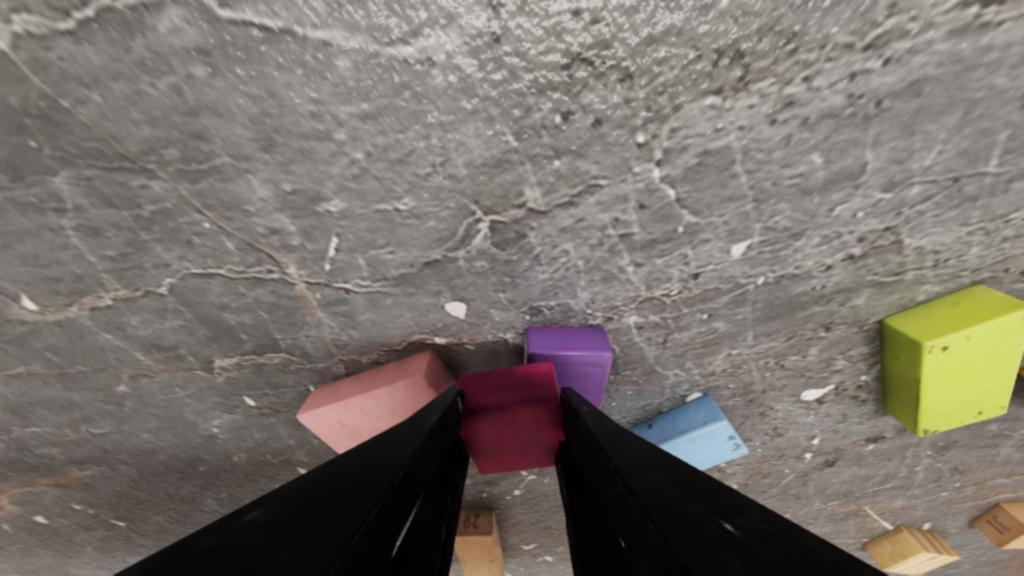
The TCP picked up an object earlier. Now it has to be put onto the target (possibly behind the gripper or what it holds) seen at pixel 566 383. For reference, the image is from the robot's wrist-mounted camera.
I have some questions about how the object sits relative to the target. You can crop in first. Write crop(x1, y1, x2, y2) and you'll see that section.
crop(340, 220, 650, 530)
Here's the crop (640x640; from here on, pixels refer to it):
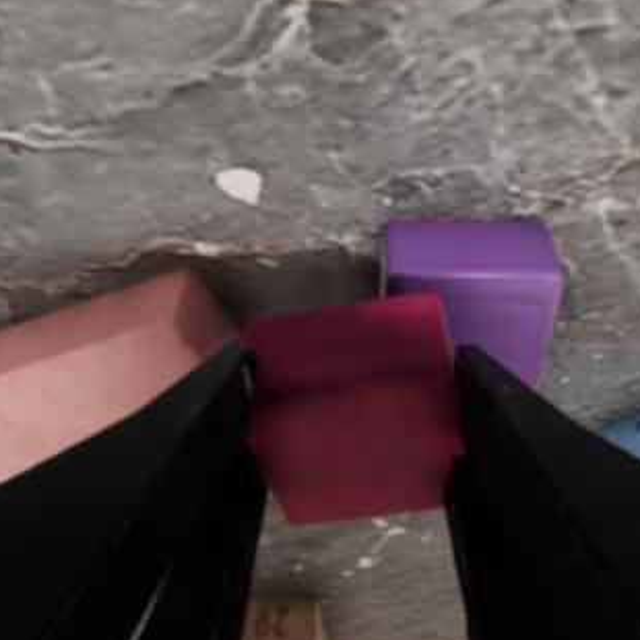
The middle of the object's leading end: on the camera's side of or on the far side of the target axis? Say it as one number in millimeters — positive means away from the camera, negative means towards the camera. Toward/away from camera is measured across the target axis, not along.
-5.1
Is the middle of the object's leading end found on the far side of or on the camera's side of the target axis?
camera's side
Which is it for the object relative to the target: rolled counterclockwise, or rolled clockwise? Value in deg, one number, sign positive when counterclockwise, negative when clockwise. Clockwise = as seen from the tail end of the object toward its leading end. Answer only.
13.3
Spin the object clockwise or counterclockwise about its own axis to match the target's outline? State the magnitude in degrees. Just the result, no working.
13.3° clockwise
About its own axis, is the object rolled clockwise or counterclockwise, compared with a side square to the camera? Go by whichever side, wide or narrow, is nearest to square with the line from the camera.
counterclockwise
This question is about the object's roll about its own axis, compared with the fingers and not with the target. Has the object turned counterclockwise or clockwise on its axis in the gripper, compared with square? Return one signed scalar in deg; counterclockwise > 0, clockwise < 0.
12.2
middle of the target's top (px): (468, 336)
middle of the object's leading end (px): (361, 371)
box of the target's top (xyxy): [380, 272, 568, 392]
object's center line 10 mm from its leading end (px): (361, 425)
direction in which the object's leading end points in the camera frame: [0.00, -0.48, 0.88]
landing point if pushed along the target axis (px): (360, 324)
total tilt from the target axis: 1.9°
